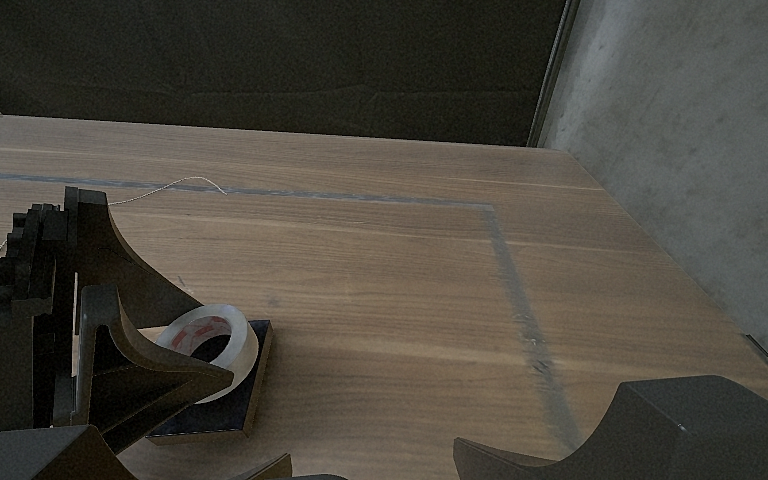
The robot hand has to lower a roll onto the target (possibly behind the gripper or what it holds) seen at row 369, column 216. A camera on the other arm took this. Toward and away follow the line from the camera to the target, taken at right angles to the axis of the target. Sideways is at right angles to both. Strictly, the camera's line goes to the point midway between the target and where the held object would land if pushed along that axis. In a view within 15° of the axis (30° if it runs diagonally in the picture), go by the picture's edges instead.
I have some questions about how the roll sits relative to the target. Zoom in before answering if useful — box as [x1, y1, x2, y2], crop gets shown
[80, 250, 310, 480]
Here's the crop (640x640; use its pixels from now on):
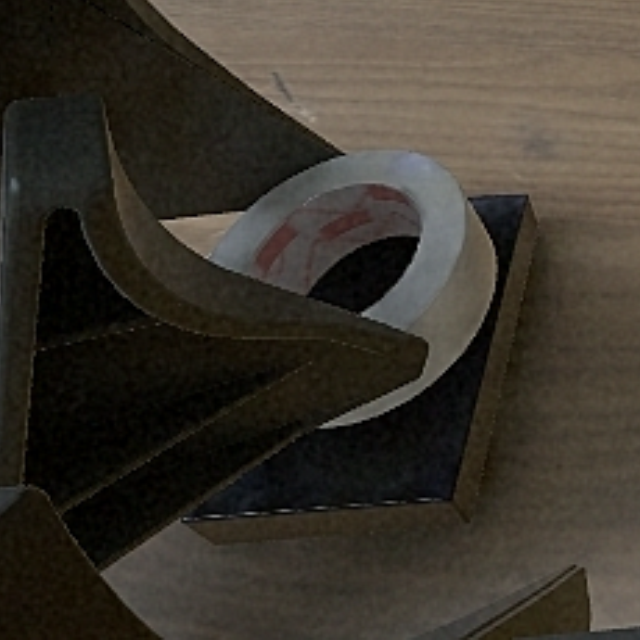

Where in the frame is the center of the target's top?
(380, 331)

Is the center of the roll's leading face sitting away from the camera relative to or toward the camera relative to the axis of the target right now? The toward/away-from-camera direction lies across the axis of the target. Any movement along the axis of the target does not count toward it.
away

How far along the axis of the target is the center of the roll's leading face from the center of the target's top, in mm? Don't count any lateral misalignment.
10.3 mm

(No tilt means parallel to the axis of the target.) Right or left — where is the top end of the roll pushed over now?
It is pushed over to the left.

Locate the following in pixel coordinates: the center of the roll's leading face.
(376, 302)

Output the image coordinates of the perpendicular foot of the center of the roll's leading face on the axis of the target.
(368, 314)

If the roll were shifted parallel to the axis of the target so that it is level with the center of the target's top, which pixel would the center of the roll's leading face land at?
(388, 319)

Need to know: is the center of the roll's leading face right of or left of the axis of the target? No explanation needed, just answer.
right
